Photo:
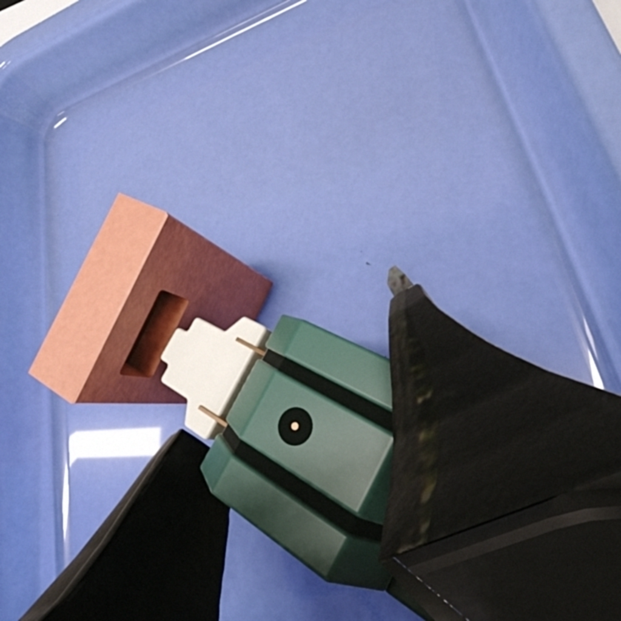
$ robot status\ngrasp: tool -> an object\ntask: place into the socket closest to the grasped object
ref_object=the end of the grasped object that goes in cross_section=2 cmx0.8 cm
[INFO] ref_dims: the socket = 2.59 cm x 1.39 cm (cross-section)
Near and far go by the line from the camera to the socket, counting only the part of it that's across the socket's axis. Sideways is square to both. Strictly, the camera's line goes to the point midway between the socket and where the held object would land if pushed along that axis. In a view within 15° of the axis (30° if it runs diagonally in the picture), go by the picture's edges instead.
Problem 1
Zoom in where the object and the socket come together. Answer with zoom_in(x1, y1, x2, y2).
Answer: zoom_in(100, 250, 460, 610)
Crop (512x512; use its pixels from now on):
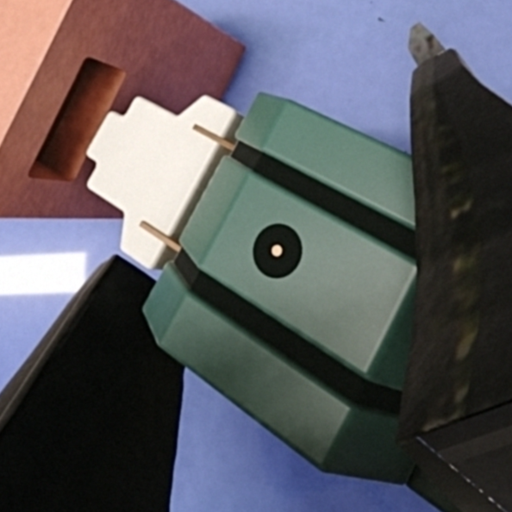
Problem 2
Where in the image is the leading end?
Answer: (108, 136)
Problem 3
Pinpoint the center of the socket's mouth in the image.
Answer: (79, 121)
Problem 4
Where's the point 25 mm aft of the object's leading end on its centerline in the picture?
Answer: (200, 190)
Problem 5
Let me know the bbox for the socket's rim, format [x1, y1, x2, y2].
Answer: [26, 55, 127, 181]
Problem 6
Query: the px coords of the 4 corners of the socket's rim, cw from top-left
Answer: (86, 55), (127, 71), (73, 181), (26, 177)
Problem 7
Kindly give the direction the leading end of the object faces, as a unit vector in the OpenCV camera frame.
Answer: [-0.82, -0.36, 0.45]
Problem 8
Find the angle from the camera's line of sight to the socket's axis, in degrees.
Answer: 52
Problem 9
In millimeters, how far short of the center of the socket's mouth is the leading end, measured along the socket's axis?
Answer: 6.1 mm
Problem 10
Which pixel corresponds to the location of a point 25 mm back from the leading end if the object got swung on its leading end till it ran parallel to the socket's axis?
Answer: (206, 190)
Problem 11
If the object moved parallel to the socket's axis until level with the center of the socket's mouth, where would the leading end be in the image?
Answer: (87, 124)
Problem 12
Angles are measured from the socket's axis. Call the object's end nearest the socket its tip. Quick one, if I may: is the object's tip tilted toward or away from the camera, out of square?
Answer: Away
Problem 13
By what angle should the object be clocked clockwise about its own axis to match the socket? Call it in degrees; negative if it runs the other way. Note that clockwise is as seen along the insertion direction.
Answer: -5
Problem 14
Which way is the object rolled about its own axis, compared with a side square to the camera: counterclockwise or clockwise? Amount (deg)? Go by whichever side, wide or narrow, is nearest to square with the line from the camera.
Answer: 6 degrees counterclockwise
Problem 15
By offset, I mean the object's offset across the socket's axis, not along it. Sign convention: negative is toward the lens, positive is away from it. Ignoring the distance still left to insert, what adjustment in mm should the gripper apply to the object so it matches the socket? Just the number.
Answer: -2.5
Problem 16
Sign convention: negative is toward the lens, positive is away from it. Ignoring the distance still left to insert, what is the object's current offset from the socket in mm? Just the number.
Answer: 2.5
